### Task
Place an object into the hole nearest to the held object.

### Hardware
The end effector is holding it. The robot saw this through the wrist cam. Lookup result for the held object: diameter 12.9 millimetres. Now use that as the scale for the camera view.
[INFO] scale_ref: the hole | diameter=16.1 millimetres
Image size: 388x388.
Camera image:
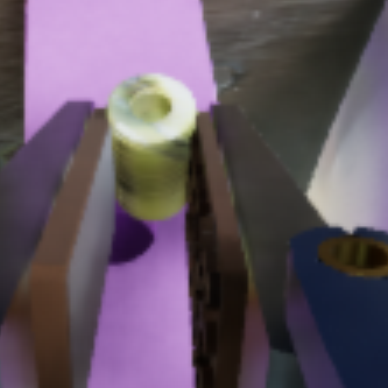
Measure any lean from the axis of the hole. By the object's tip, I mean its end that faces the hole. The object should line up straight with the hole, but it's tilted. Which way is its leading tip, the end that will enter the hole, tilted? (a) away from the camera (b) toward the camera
b
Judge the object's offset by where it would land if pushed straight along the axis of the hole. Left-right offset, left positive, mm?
-7.1 mm
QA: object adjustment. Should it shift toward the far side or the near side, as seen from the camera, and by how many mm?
Near side, 1.9 mm
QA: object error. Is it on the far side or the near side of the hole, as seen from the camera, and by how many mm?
Far side, 1.9 mm
